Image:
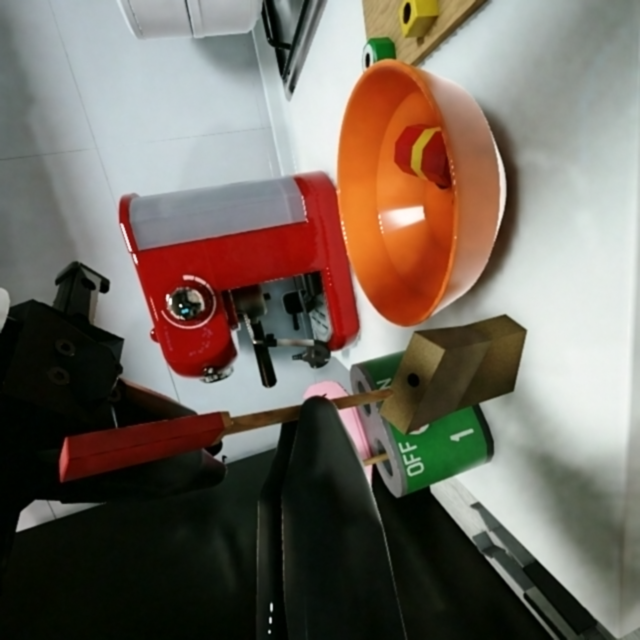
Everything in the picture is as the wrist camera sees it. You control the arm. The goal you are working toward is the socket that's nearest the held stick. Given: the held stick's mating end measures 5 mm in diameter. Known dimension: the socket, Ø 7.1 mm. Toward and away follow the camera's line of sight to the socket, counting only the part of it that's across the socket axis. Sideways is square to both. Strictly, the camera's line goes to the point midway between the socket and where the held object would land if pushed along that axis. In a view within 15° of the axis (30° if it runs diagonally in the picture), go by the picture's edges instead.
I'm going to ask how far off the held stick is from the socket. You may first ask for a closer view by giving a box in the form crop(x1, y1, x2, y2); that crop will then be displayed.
crop(350, 340, 450, 440)
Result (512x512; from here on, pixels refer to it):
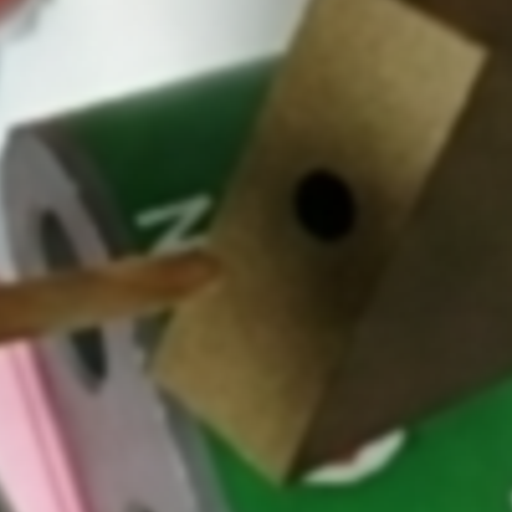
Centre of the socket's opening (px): (324, 205)

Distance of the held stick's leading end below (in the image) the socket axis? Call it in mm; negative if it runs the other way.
+3
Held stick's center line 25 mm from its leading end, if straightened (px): (40, 325)
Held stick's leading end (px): (217, 270)

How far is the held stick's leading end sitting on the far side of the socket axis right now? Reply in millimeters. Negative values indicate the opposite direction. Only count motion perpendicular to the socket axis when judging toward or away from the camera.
+2
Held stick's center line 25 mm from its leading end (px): (47, 304)

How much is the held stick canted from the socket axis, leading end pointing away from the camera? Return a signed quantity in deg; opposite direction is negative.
+3
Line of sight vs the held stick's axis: 35°
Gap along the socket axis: 17 mm

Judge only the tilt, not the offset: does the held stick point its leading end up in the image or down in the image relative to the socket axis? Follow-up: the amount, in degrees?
Down, 3°

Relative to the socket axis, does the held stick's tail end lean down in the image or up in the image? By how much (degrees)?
Up, 3°
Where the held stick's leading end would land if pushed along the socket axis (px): (318, 238)
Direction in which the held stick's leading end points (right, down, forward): [0.72, 0.04, 0.69]
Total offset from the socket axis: 4 mm
